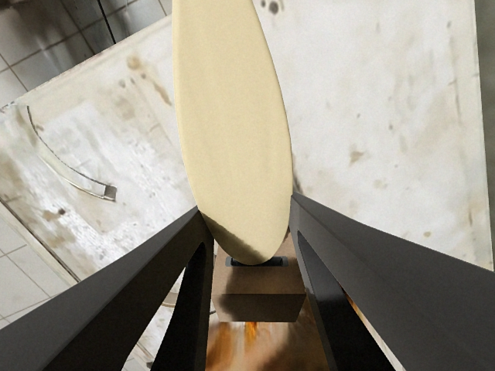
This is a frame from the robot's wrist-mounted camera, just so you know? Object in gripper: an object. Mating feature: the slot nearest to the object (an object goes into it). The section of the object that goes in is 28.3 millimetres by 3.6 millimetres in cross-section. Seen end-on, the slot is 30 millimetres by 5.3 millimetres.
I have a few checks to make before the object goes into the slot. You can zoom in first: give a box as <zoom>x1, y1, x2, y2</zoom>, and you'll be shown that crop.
<zoom>160, 30, 460, 330</zoom>
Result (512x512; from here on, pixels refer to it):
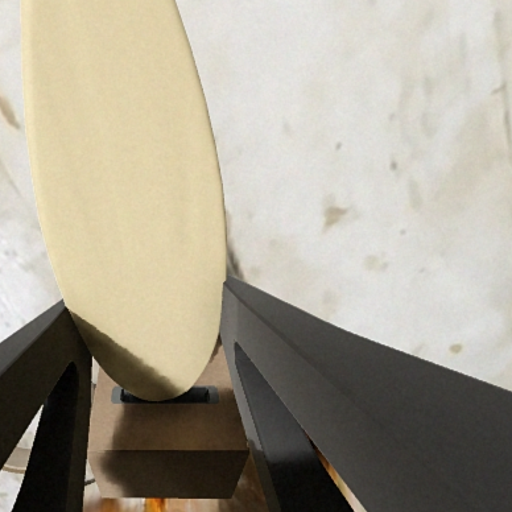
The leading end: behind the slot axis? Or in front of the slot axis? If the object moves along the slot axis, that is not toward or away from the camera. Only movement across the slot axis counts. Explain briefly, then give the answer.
Leading end at x=165, y=394, slot at x=164, y=394
Gap along the axis ≈ 6.0 mm
Pushed straight in, it lands at x=165, y=404
Its miss has a component of 10.2 px toward the viewer
Scale that way ≈ 2.87 px/mm
Offset = 10.2 / 2.87 = 3.6 mm
Answer: in front
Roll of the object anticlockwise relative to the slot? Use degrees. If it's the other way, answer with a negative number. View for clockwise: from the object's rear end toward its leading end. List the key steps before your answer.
Across its leading end, its midline runs from x=149, y=398 to x=181, y=391
Matched to the slot, that would run from x=149, y=395 to x=181, y=394
So it's rolled about 9° anticlockwise
Answer: 9
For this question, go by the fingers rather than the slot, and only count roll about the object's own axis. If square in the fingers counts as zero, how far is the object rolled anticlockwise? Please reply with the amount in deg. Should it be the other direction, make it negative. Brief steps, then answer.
Across its leading end, its midline runs from x=149, y=398 to x=181, y=391
Square in the fingers, that would run from x=149, y=396 to x=181, y=393
So it's rolled about 5° anticlockwise
Answer: 5
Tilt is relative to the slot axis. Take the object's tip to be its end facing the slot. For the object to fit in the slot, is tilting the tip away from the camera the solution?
No
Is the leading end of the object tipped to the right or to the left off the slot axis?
right
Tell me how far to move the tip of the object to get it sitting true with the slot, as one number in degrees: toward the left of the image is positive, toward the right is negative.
4°
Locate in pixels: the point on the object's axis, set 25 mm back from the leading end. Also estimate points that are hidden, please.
x=158, y=354
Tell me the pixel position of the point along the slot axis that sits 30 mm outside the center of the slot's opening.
x=164, y=336
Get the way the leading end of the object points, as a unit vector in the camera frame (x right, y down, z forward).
[0.11, 0.72, 0.68]
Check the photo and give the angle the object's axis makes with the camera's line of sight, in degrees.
23
